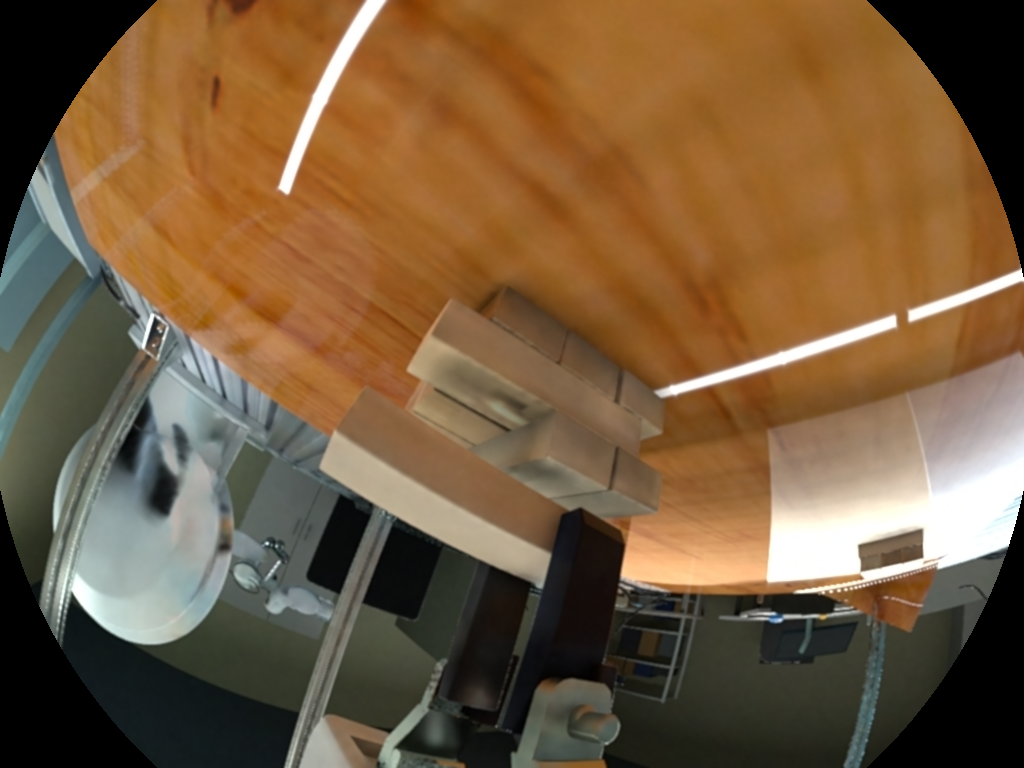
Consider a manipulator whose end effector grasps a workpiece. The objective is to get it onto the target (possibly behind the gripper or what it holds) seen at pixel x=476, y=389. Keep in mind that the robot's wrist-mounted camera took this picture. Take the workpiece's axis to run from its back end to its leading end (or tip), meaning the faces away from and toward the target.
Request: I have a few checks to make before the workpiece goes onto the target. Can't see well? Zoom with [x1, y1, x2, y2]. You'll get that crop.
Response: [220, 180, 670, 630]
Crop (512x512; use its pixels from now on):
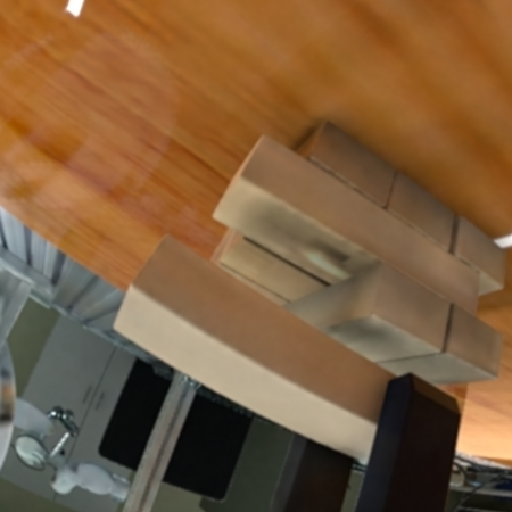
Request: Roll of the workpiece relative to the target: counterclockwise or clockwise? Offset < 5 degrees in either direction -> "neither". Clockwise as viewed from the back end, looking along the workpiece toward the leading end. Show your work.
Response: Across its leading end, its midline runs from (153, 258) to (405, 408)
Matched to the target, that would run from (152, 259) to (406, 407)
So it's rolled about 1° clockwise
Final answer: neither
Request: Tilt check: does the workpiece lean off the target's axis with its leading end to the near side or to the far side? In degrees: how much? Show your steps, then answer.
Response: If it were straight, the workpiece would be seen about 75° from end-on
It's seen about 60° from end-on
Its back end leans 75 - 60 = 15° to the near side, so its leading end points to the far side
Final answer: far side, 15 degrees
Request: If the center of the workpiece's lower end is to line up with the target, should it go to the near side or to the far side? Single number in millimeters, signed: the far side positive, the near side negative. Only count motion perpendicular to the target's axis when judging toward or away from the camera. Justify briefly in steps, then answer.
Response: Leading end at (291, 346), target at (291, 238)
Gap along the axis ≈ 24.9 mm
Pushed straight on, it lands at (322, 258)
Its miss has a component of 7.7 px to the far side
Scale that way ≈ 1.85 px/mm
Offset = 7.7 / 1.85 = 4.2 mm
Final answer: -4.2
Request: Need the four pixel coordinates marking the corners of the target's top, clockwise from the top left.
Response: (238, 175), (382, 261), (331, 285), (209, 217)
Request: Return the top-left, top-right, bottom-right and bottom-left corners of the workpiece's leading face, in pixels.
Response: (168, 230), (438, 396), (376, 417), (142, 281)
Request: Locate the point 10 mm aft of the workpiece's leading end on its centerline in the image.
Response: (278, 382)
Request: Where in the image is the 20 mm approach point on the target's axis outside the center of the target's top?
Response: (263, 308)
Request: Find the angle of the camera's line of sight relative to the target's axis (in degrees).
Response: 61 degrees
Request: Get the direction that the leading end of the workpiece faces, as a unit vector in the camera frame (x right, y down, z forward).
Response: [0.22, -0.65, 0.73]
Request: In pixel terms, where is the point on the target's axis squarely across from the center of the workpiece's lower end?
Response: (255, 328)
